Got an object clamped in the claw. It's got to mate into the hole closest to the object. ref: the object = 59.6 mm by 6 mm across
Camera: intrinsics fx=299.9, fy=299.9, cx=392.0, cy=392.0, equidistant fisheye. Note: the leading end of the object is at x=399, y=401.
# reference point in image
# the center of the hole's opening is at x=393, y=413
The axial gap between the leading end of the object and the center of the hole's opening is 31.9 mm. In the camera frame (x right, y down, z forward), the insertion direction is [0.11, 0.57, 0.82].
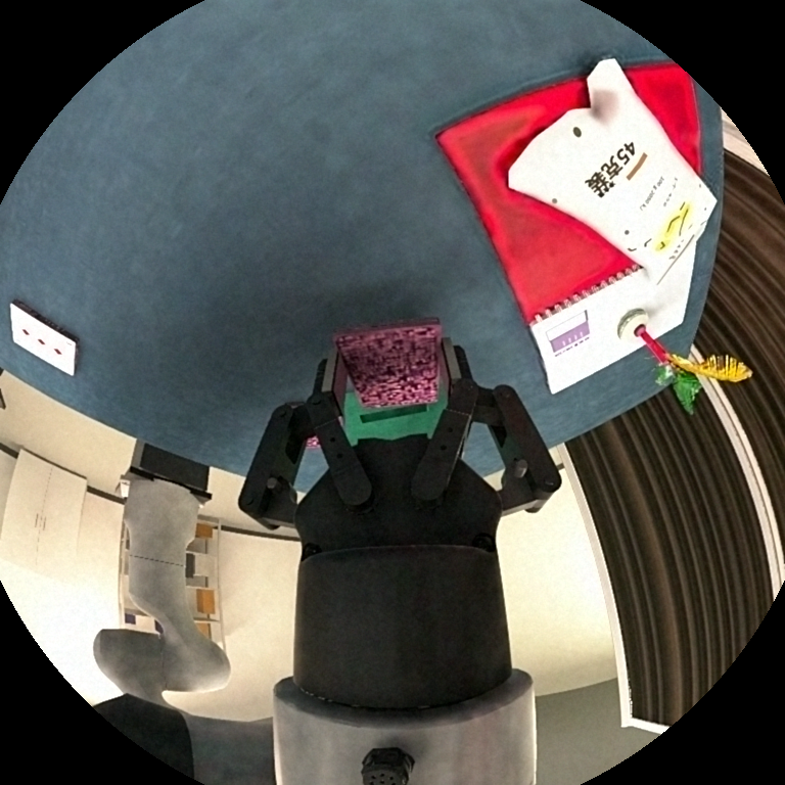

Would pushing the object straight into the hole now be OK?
No. Tilt the object's tail end 6° away from the camera, pivoting on its leading end. Turn it 6° counterclockwise, as seen from its tail end. Shift the object 6.6 mm left and 10.2 mm away from the camera. Then slide it straight in.
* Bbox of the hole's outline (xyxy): [359, 402, 429, 424]
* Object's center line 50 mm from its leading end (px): x=393, y=366
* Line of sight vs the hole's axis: 31°
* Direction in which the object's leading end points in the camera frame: [0.10, 0.48, 0.87]
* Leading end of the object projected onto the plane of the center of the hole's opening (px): x=403, y=421
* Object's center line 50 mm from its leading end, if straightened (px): x=392, y=360
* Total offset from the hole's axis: 12.2 mm
